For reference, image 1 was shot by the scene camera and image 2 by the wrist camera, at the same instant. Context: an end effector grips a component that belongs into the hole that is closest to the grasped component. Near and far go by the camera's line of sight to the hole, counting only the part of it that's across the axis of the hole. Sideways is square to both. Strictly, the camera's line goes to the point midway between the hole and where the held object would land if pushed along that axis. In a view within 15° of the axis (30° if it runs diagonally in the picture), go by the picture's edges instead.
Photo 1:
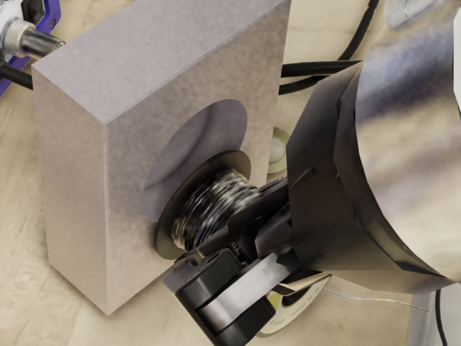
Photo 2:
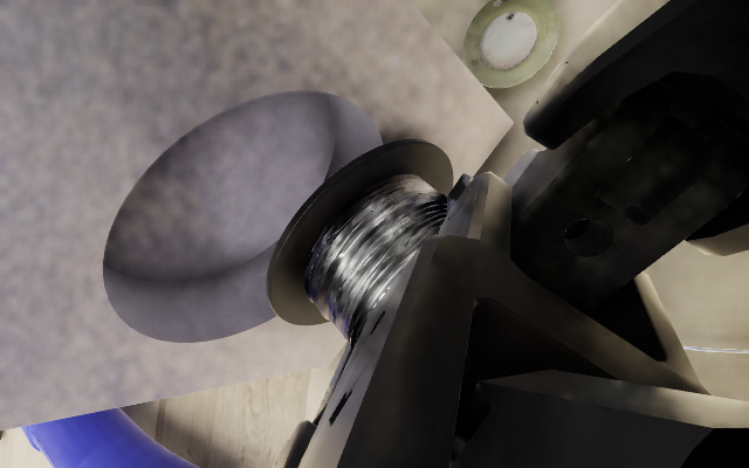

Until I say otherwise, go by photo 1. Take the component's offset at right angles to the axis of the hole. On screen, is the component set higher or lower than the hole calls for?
lower
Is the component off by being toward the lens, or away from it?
Away from the lens, 26 mm.
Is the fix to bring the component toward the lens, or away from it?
Toward the lens, 26 mm.
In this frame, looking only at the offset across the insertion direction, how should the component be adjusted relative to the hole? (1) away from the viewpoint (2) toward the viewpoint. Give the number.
2
